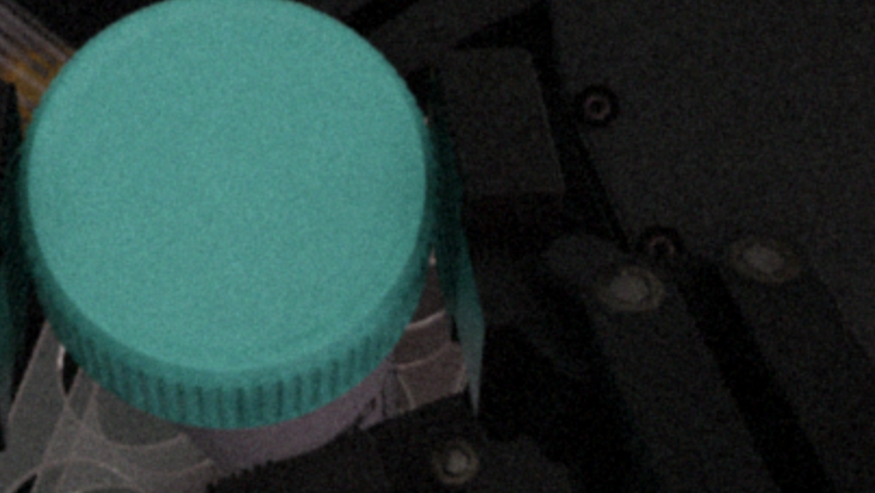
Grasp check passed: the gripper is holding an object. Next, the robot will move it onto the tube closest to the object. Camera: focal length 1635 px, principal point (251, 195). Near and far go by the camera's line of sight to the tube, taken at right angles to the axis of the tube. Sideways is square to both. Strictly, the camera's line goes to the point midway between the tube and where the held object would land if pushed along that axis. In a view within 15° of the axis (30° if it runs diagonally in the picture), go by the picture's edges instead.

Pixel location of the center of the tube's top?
(246, 284)
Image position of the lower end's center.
(229, 230)
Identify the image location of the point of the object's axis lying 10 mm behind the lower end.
(227, 192)
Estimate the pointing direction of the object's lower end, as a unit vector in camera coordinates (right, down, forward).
[0.00, 0.32, 0.95]
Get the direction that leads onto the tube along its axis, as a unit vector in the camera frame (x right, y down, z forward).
[0.09, 0.29, 0.95]
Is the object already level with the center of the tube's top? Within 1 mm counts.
no
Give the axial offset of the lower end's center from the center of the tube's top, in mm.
18.7
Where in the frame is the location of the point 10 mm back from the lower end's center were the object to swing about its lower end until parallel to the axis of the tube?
(216, 195)
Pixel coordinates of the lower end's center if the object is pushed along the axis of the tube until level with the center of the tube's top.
(249, 283)
